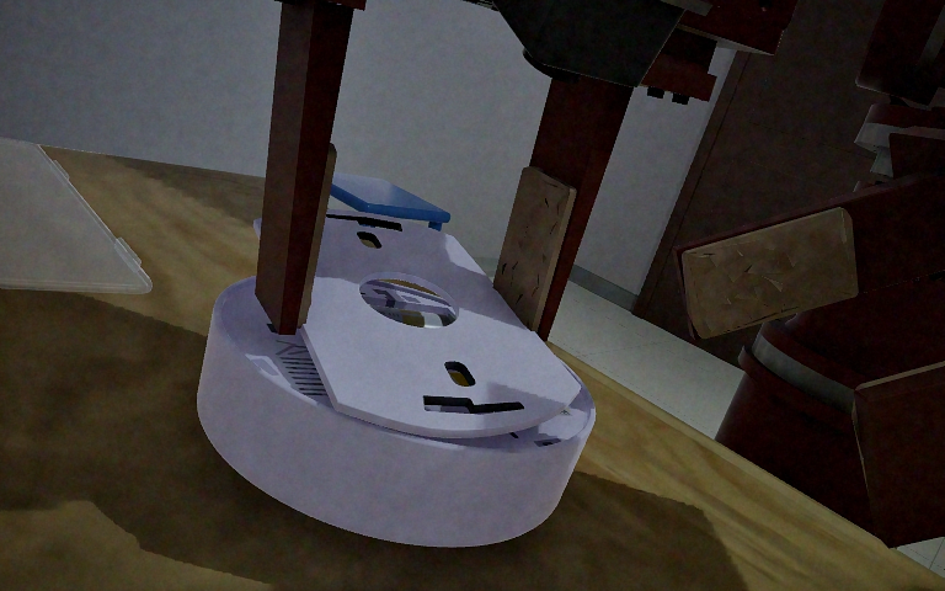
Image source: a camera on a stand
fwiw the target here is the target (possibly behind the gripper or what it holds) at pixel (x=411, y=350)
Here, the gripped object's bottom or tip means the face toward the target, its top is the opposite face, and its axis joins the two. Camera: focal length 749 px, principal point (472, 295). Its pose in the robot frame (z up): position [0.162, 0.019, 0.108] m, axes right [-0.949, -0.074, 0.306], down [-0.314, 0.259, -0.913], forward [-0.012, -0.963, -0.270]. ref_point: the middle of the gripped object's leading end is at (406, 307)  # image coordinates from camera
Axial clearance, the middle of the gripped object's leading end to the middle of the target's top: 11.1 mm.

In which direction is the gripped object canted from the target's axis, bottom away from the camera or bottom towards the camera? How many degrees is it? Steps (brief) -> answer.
If it were straight, the gripped object would be seen about 72° from end-on
It's seen about 61° from end-on
Its top leans 72 - 61 = 11° towards the camera, so its bottom points away from the camera
=> Away, 11°
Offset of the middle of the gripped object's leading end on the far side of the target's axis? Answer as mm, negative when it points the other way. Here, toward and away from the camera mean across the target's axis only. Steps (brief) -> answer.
Bottom at (406, 307), target at (411, 350)
Gap along the axis ≈ 11.1 mm
Pushed straight on, it lands at (393, 347)
Its miss has a component of 2.2 px towards the camera
Scale that way ≈ 1.44 px/mm
Offset = 2.2 / 1.44 = 1.5 mm
=> -1.5
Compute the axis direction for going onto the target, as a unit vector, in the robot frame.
[0.00, 0.00, -1.00]
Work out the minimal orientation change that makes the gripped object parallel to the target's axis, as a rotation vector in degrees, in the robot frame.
[11, 2, 0]
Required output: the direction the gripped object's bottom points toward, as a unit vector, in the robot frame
[0.03, -0.19, -0.98]
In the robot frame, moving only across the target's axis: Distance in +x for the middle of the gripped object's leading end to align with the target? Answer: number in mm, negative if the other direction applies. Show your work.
Move right ≈ 4.6 mm, along [-1.00, -0.06, 0.00]
Move away from the camera ≈ 1.5 mm, along [0.06, -1.00, 0.00]
x: 4.6 × -1.0 + 1.5 × 0.06 = -4.5 mm
=> -4.5
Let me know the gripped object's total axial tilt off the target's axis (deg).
11°
